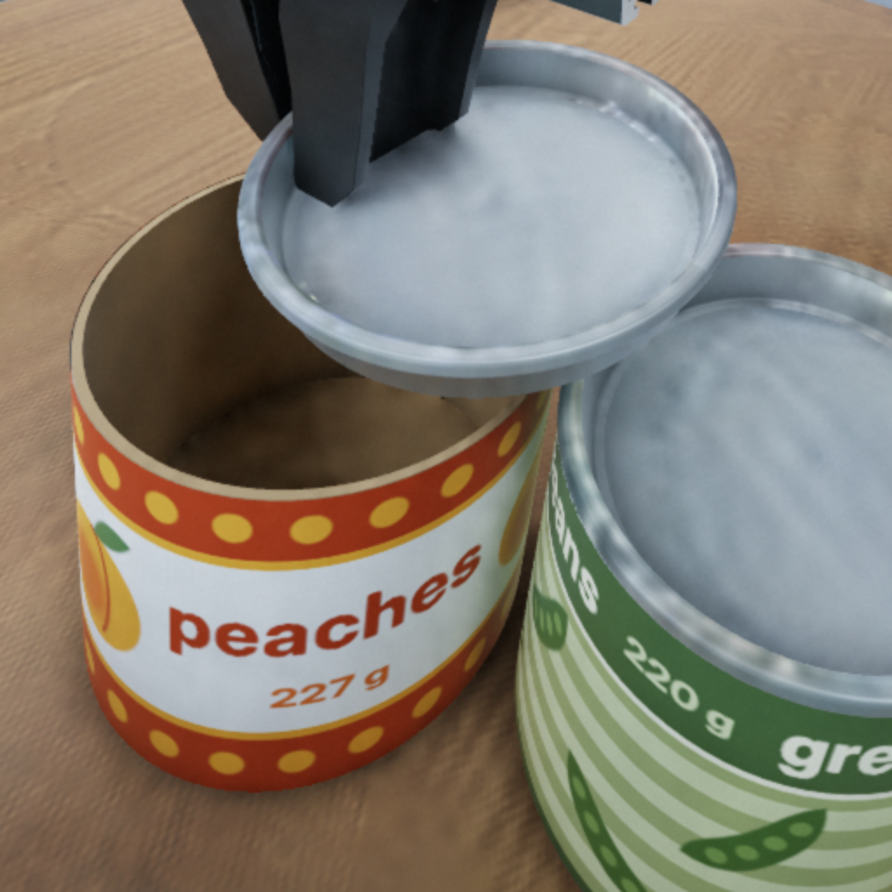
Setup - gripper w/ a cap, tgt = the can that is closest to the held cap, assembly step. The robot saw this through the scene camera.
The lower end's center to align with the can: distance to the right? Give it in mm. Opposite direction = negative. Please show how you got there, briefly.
Lower end at (500, 214), can at (341, 289)
Gap along the axis ≈ 14.9 mm
Pushed straight in, it lands at (488, 296)
Its miss has a component of 147.6 px to the right
Scale that way ≈ 7.04 px/mm
Offset = 147.6 / 7.04 = 21.0 mm
=> -21.0

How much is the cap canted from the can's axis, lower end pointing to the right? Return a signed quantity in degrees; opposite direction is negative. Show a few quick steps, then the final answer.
Lower end at (500, 214)
10 mm back along its center line: (501, 158)
If it were straight, that would be at (508, 155)
The difference has a component of 7.0 px to the left
At about 7.26 px/mm, that's 7.0 / 7.26 = 1.0 mm
Its tail end leans asin(1.0 / 10) = 6° that way, so its lower end points to the right
=> 6

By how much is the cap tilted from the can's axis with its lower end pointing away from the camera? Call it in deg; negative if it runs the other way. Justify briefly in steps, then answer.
Lower end at (500, 214)
10 mm back along its center line: (501, 158)
If it were straight, that would be at (508, 155)
The difference has a component of 2.4 px nearer to the camera
At about 4.24 px/mm, that's 2.4 / 4.24 = 0.6 mm
Its tail end leans asin(0.6 / 10) = 3° that way, so its lower end points further from the camera
=> 3

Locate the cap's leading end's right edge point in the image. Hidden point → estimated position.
(704, 204)

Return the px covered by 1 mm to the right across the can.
7.3

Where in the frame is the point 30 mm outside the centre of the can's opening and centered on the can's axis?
(353, 111)
